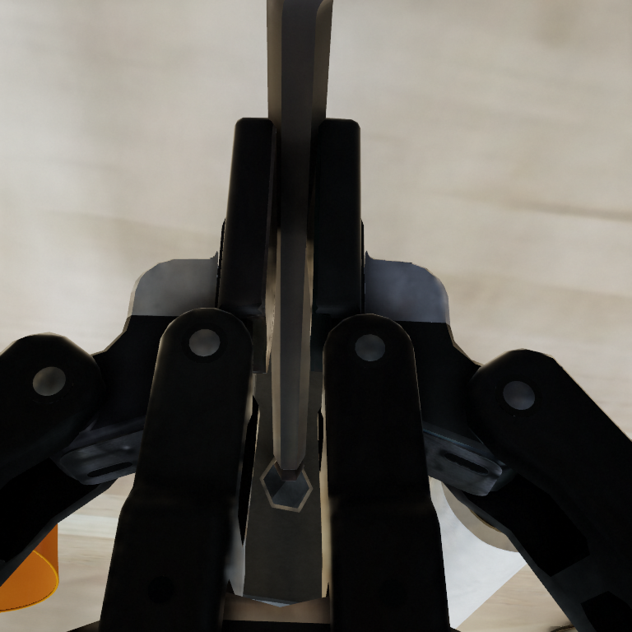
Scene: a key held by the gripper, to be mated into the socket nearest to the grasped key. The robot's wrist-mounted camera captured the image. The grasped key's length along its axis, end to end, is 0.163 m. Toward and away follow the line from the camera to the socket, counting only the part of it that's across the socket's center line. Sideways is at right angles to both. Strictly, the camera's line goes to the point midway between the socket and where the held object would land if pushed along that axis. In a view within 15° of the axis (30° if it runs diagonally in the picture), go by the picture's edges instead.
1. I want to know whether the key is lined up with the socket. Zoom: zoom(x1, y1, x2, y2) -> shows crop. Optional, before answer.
zoom(240, 410, 380, 550)
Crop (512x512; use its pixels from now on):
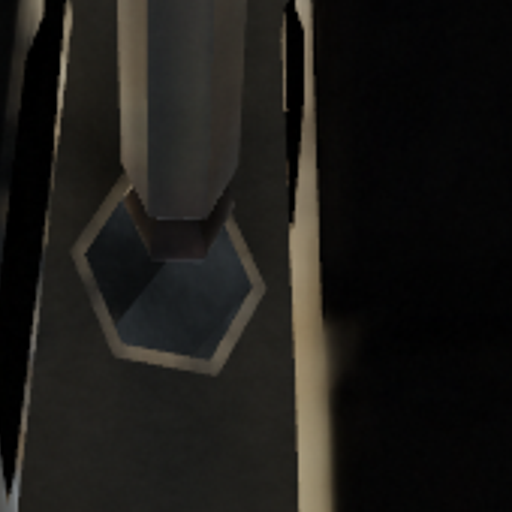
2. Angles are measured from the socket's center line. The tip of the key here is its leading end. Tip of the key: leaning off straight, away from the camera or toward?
Away
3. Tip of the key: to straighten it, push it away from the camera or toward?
Toward
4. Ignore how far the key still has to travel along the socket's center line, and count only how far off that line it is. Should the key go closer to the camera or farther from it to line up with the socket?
Closer
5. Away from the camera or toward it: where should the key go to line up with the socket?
Toward it
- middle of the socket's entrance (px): (169, 271)
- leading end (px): (178, 225)
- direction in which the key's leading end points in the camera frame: [-0.04, 0.62, 0.79]
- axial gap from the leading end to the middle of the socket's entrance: 1.2 mm
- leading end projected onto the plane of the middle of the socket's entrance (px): (173, 232)
